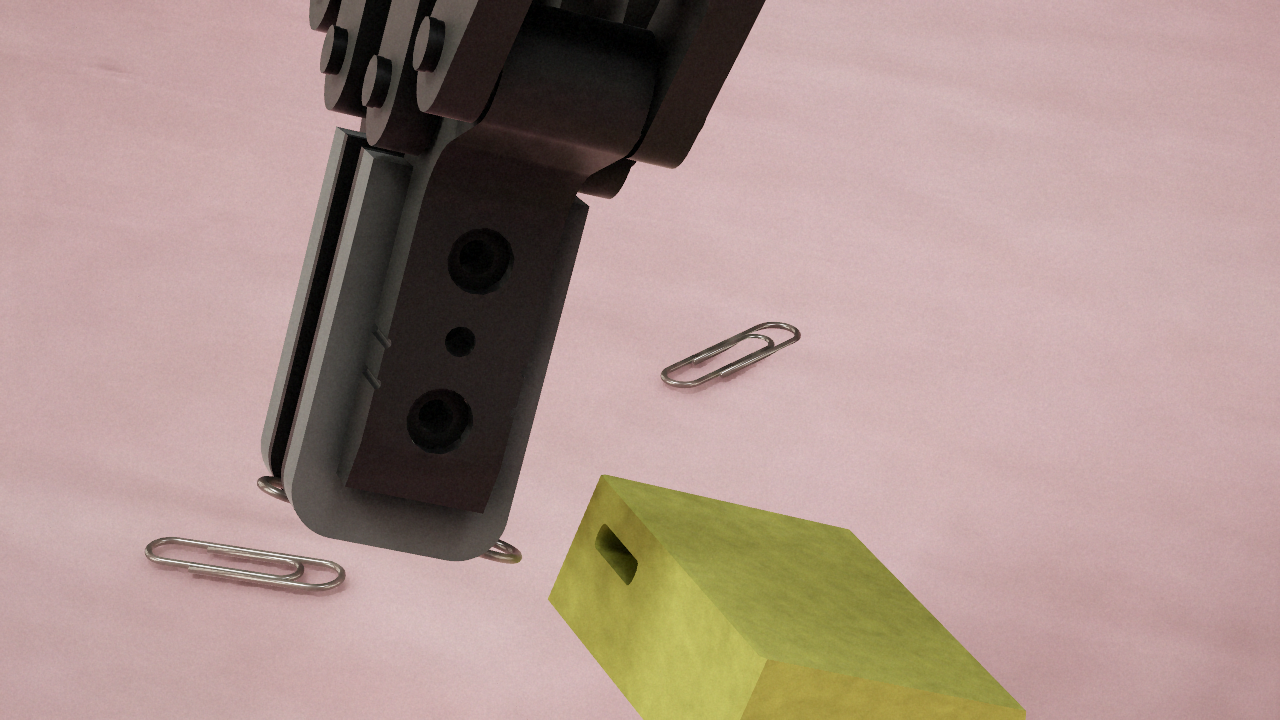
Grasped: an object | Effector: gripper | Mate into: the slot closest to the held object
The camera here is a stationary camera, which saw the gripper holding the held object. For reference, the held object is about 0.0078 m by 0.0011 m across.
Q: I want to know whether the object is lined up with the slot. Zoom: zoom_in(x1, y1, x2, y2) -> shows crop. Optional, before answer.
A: zoom_in(480, 470, 680, 670)
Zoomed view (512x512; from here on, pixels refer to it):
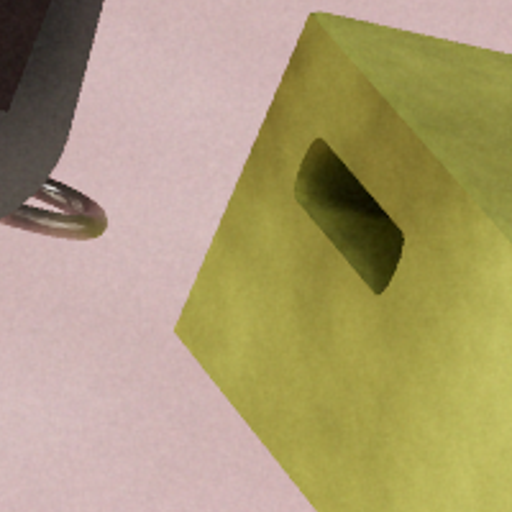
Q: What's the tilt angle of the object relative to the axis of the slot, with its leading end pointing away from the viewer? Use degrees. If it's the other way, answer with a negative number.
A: -12
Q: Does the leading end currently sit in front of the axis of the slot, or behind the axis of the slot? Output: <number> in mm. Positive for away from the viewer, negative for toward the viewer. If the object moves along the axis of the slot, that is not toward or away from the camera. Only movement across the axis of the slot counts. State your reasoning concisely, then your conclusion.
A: Leading end at [105, 220], slot at [348, 215]
Gap along the axis ≈ 9.3 mm
Pushed straight in, it lands at [302, 261]
Its miss has a component of 35.2 px away from the viewer
Scale that way ≈ 12.65 px/mm
Offset = 35.2 / 12.65 = 2.8 mm
Answer: 2.8
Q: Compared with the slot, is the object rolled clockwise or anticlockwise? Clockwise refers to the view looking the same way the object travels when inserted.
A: anticlockwise
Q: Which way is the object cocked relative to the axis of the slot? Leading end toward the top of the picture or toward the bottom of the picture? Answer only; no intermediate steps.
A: down
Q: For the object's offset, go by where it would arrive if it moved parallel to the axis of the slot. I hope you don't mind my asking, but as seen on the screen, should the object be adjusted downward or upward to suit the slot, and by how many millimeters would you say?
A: Upward, 2.2 mm
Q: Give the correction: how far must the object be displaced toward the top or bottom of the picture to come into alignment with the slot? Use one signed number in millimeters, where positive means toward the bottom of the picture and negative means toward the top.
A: -2.2 mm
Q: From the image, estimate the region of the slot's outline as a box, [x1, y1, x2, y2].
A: [295, 140, 402, 291]
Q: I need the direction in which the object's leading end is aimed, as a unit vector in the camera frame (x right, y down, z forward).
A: [0.91, 0.27, 0.30]
